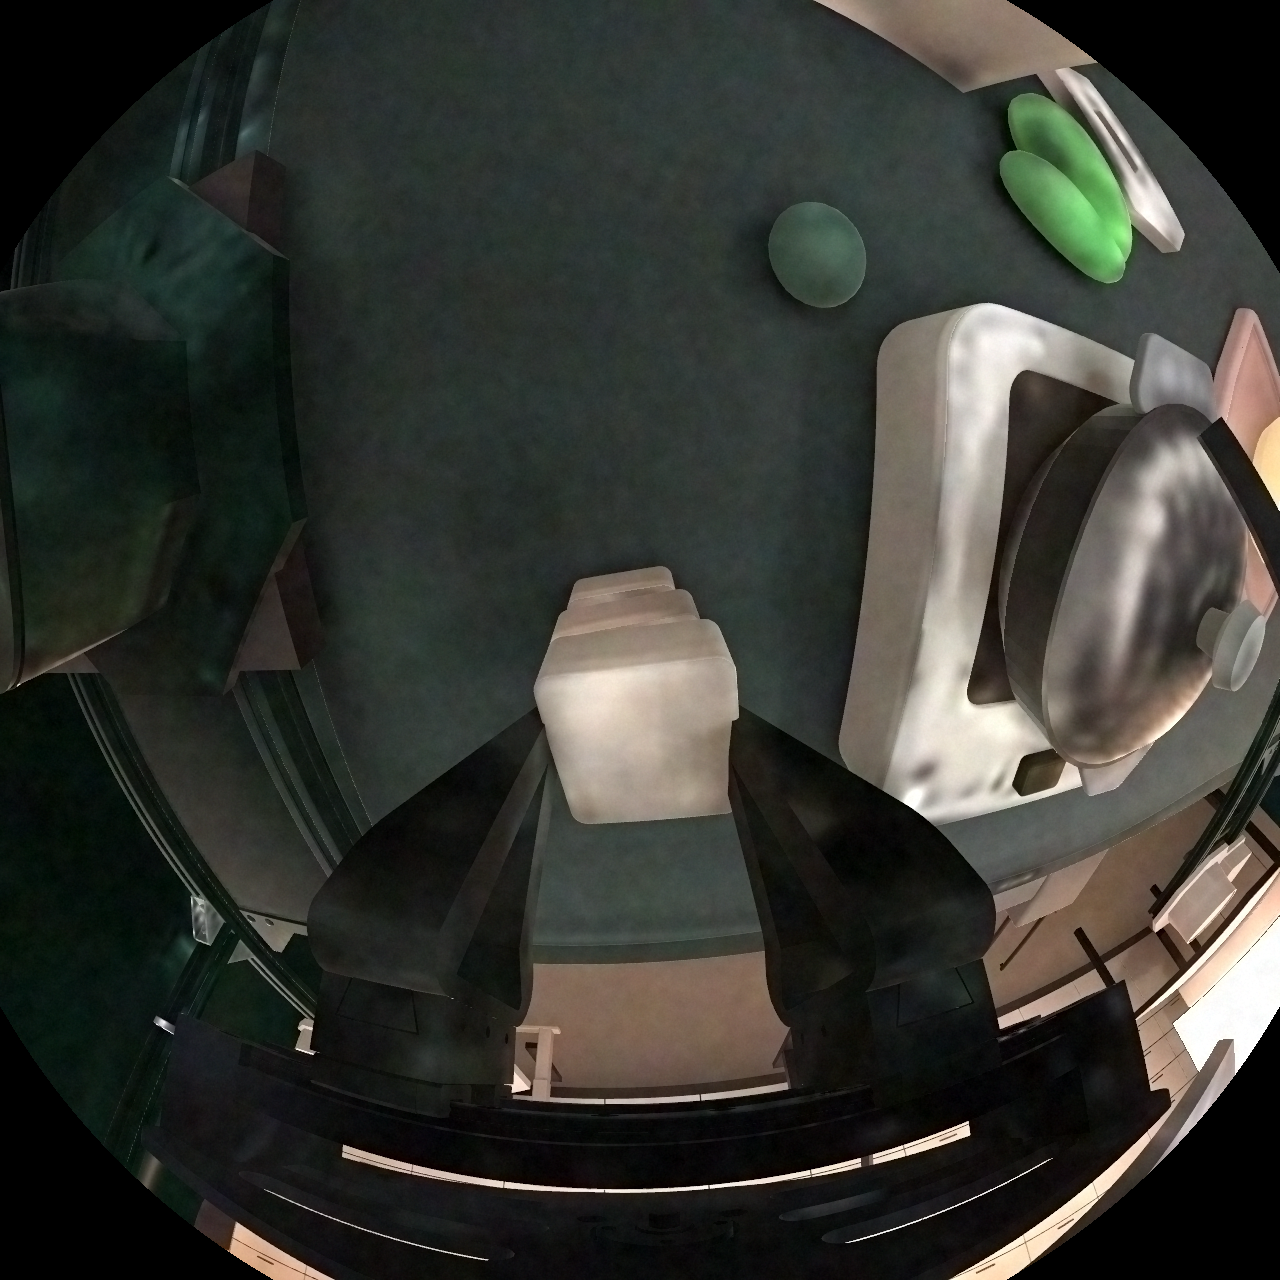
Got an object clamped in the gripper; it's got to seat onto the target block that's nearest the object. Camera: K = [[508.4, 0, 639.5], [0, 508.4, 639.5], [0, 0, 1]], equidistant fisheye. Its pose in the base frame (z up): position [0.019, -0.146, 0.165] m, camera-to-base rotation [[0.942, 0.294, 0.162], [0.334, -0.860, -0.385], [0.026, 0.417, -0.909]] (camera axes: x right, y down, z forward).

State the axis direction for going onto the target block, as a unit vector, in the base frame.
[0.00, 0.00, -1.00]
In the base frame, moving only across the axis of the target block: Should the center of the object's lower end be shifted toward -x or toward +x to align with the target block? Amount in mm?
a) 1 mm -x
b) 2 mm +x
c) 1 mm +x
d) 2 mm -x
a
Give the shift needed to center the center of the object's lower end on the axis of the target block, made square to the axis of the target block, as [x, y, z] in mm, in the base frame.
[-0.8, -6.1, 0.0]
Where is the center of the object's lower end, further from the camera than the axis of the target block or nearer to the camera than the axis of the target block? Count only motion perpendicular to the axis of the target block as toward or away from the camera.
nearer
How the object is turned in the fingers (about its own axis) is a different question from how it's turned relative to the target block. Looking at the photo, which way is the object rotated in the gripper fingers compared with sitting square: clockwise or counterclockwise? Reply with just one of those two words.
counterclockwise
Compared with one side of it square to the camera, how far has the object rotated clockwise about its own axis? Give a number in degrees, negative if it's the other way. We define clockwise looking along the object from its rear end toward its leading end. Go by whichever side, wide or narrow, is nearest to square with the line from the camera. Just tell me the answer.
-6
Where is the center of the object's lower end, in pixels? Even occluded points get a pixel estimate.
(643, 702)
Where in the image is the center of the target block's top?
(631, 691)
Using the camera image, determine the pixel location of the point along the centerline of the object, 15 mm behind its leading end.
(645, 737)
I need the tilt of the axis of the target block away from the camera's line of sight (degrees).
30
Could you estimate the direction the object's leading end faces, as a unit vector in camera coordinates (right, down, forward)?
[-0.01, -0.39, 0.92]
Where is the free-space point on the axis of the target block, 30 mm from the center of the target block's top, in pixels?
(633, 758)
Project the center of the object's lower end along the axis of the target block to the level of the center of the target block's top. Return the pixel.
(641, 673)
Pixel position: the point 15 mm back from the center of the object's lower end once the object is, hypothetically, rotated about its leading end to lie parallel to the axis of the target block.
(646, 738)
